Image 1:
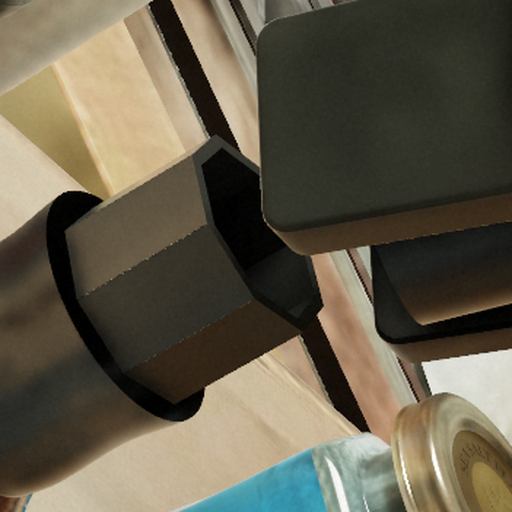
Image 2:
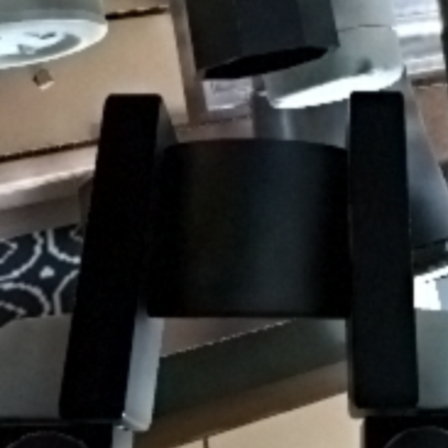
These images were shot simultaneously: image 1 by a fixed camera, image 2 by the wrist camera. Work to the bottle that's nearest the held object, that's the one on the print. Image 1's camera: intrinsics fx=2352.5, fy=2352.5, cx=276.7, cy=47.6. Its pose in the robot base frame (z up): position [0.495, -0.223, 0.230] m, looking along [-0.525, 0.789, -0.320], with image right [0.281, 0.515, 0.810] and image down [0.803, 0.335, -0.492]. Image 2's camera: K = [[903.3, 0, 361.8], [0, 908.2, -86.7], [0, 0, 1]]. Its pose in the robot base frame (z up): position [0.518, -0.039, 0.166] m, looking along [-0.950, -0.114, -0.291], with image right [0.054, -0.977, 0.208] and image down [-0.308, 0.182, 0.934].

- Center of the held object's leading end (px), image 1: (381, 197)
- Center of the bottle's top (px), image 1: (259, 231)
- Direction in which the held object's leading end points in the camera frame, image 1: [-0.93, 0.33, 0.19]
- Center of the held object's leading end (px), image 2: (259, 154)
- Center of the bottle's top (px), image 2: (265, 63)
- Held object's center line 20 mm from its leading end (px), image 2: (251, 315)
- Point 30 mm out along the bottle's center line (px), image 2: (305, 286)
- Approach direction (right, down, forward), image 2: [-0.21, -0.93, 0.29]
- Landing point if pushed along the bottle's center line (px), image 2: (244, 65)
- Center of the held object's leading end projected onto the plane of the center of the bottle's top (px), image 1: (279, 255)

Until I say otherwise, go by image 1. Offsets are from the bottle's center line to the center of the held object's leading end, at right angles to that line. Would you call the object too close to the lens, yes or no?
No

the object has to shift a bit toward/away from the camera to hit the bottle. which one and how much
toward, 1.6 mm

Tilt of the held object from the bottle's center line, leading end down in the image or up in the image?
Up

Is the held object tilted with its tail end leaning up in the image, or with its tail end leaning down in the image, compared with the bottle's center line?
Down

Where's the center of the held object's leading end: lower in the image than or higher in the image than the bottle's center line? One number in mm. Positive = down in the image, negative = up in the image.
+3.1

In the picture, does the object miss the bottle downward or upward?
It misses downward in the picture.

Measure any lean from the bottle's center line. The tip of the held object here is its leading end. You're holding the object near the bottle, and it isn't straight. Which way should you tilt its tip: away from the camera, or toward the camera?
away

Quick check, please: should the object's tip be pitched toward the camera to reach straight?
No
